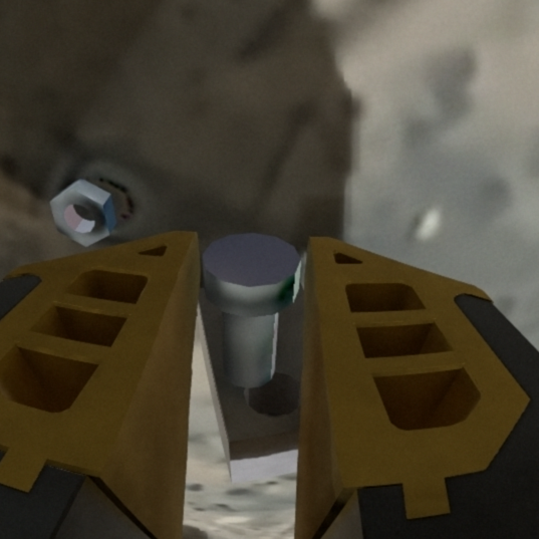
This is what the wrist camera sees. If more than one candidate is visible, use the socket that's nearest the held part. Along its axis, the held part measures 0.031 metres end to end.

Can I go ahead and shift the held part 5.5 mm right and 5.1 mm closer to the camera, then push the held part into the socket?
No. Tilt the held part's back end 2 degrees closer to the camera, pivoting on its leading end. Then make that move, and guide it straight in.
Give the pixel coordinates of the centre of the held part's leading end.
[248, 370]
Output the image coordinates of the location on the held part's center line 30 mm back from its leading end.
[251, 262]
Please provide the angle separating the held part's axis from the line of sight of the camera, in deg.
42 degrees
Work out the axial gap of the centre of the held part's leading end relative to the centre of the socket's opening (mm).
2.1 mm
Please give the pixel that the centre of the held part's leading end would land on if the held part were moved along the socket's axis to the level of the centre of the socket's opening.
[248, 375]
